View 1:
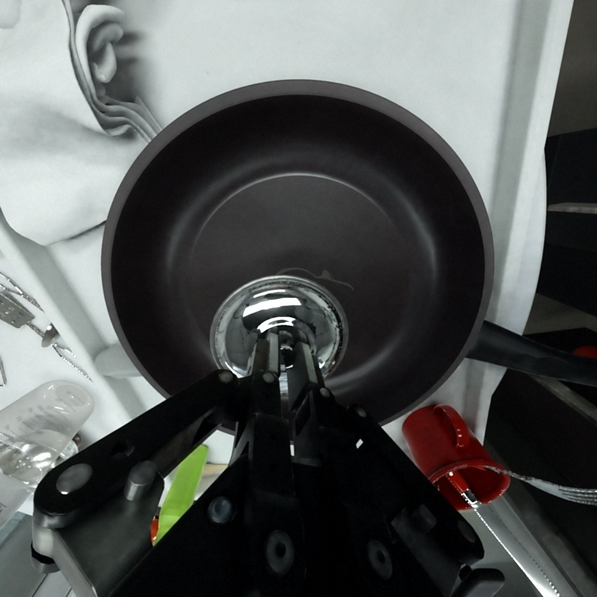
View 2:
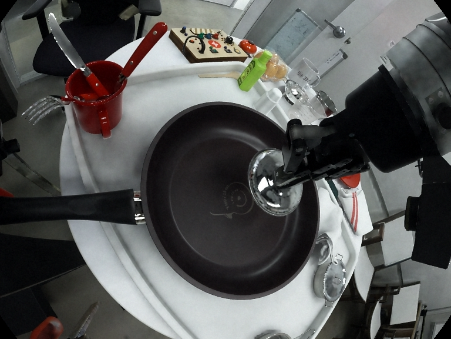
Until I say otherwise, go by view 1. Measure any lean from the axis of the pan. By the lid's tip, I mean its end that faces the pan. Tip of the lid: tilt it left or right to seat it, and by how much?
Right by 6°
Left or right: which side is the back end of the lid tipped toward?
Right
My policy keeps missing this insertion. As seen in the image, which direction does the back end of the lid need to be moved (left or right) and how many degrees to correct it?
Left, 6 degrees
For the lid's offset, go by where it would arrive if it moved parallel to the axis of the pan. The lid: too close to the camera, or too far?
Too close
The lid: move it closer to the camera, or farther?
Farther
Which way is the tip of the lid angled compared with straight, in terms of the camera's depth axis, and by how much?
Away from the camera, 4°
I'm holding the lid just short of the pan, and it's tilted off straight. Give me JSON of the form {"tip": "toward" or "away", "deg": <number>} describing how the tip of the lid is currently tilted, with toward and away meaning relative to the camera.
{"tip": "away", "deg": 4}
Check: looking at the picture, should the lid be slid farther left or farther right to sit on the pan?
Farther right
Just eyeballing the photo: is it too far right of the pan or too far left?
It's too far left.
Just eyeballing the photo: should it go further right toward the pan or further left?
It should go further right.
